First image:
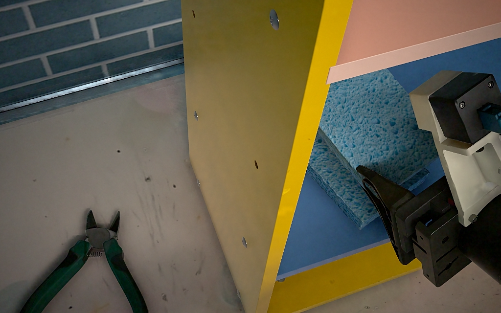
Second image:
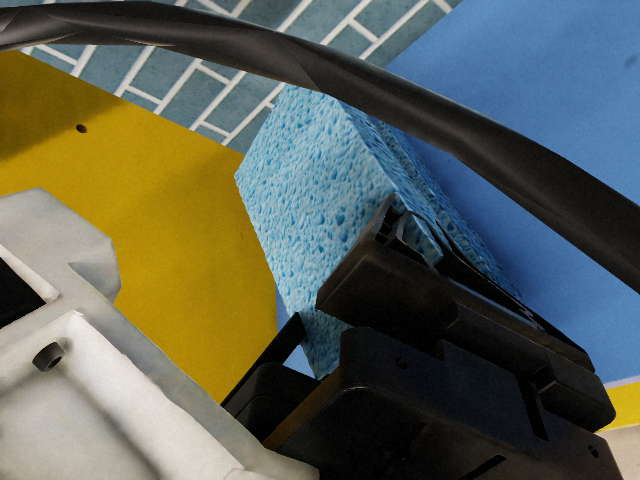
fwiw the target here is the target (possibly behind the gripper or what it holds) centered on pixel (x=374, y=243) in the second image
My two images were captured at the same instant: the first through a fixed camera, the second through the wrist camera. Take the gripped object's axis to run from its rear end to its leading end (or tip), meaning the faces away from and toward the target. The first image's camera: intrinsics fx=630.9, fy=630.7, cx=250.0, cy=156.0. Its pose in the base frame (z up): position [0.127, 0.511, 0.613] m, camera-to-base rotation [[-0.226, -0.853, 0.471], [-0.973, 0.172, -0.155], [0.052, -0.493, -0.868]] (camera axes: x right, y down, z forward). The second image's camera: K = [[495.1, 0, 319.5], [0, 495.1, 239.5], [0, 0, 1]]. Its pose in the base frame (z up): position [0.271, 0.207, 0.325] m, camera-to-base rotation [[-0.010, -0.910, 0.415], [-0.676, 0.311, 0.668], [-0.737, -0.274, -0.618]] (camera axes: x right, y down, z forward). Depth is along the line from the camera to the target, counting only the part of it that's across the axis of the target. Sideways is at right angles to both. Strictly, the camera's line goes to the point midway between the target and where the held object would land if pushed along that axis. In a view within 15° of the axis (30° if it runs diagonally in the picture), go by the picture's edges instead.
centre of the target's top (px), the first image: (347, 146)
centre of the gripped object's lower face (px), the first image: (363, 120)
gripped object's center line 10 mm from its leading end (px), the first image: (365, 115)
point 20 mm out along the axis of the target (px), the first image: (352, 133)
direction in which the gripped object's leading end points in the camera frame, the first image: [0.00, 0.33, 0.94]
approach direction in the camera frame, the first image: [-0.05, 0.49, 0.87]
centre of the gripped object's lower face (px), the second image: (335, 209)
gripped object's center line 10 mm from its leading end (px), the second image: (316, 206)
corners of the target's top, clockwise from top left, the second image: (380, 114), (503, 288), (366, 400), (293, 215)
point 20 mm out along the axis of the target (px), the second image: (344, 231)
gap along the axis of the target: 33.1 mm
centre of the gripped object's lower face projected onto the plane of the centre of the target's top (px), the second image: (386, 231)
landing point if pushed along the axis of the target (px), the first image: (355, 141)
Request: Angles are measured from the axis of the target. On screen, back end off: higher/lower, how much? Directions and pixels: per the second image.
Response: Lower, 10°
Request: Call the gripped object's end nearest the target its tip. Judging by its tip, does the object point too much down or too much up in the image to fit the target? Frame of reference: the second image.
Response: up
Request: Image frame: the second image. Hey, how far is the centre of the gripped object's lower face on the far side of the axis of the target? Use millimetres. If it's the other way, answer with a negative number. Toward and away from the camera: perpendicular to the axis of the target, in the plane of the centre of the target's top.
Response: -4.3
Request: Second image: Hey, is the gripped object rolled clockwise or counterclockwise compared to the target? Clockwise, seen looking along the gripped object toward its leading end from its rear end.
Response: clockwise
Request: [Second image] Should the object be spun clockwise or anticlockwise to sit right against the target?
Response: anticlockwise
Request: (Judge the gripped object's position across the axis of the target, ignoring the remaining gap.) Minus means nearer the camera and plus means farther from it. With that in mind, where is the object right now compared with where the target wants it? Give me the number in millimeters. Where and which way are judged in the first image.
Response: +7.3 mm
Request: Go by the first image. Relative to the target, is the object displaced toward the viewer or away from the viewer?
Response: Away from the viewer
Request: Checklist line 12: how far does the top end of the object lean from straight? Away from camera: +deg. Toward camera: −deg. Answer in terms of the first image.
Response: -10°
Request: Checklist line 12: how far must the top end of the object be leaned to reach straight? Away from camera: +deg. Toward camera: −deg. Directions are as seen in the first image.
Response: 10°
